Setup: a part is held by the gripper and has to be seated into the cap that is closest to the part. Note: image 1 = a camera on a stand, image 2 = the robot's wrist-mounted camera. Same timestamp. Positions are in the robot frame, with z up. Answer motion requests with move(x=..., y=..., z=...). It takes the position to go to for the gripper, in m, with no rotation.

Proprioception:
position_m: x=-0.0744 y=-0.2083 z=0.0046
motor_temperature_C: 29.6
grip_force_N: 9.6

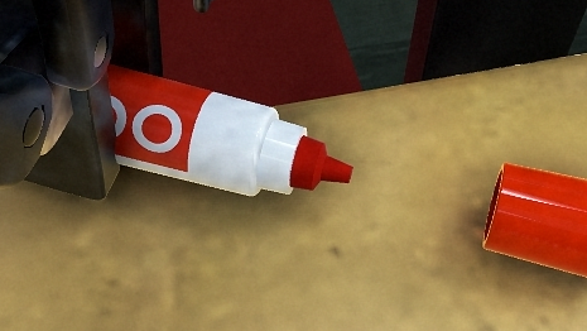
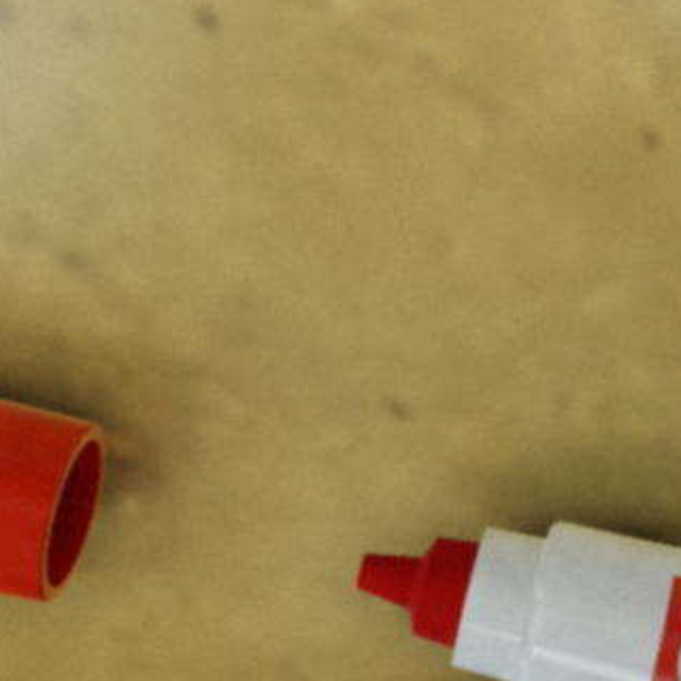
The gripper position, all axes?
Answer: x=-0.0744 y=-0.2083 z=0.0046

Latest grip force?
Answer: 9.6 N
